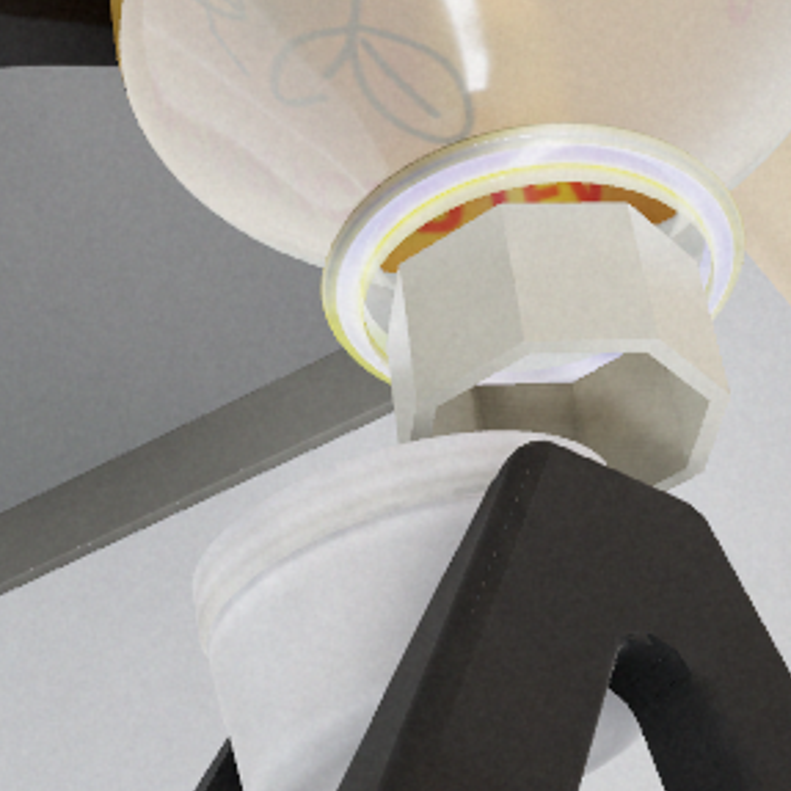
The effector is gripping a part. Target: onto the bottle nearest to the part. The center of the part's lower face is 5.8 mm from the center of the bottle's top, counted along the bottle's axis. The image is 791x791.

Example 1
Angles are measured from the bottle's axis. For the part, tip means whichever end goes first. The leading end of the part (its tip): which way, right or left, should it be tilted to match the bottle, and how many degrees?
Right, 7°
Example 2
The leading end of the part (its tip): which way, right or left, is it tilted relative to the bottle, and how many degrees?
Left, 7°
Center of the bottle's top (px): [565, 438]
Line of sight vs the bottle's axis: 55°
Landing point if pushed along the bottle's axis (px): [398, 473]
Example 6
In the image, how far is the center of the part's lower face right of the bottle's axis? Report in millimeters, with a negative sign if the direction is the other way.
-12
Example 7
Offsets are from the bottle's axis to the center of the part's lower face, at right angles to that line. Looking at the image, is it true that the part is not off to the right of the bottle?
Yes
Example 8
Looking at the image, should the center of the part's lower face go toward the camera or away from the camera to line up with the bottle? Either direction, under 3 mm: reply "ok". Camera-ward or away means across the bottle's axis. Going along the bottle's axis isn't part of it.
ok
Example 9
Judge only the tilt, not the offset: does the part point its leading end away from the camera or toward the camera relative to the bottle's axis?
Toward
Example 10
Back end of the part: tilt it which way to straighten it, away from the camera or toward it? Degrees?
Toward the camera, 9°
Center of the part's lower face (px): [406, 542]
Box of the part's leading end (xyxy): [191, 430, 613, 641]
